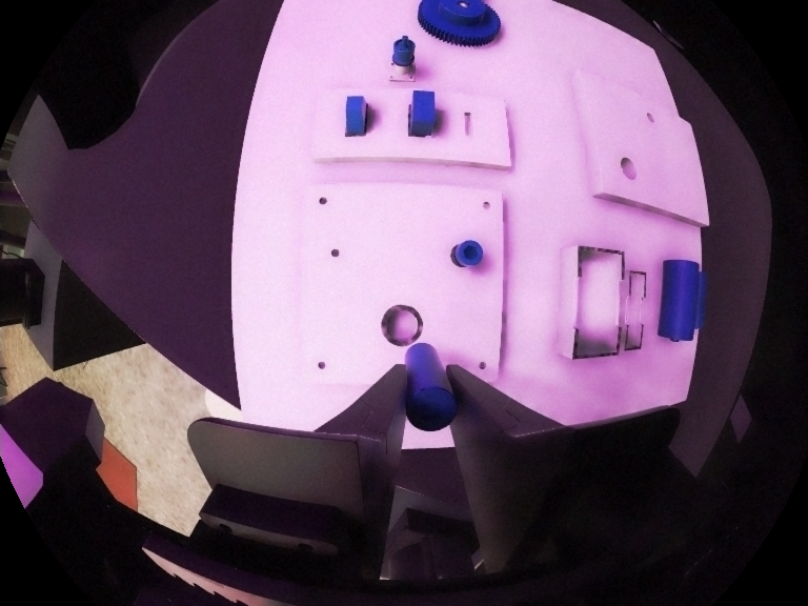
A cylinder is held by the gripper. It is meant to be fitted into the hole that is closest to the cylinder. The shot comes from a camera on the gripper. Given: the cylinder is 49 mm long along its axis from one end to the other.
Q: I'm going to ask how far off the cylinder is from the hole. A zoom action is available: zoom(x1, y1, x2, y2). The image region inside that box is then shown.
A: zoom(330, 290, 500, 460)
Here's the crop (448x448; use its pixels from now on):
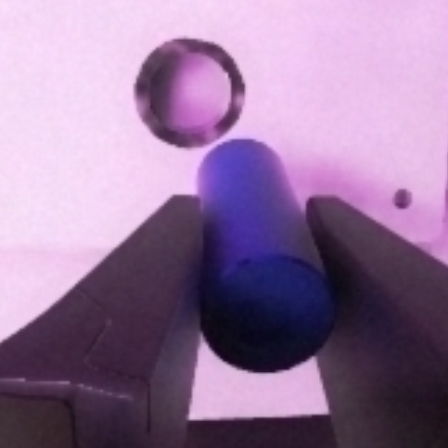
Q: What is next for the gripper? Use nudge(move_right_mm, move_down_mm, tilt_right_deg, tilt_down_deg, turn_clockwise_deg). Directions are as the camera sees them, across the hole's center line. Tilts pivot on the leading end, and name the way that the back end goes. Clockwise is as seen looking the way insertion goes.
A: nudge(-7.5, -11.1, 3, -3, 0)
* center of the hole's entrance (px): [190, 94]
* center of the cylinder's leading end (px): [241, 181]
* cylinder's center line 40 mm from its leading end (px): [262, 283]
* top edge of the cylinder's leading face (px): [242, 137]
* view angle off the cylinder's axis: 19 degrees
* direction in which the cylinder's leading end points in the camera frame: [-0.01, -0.13, 0.99]
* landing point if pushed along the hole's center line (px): [227, 147]
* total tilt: 4 degrees
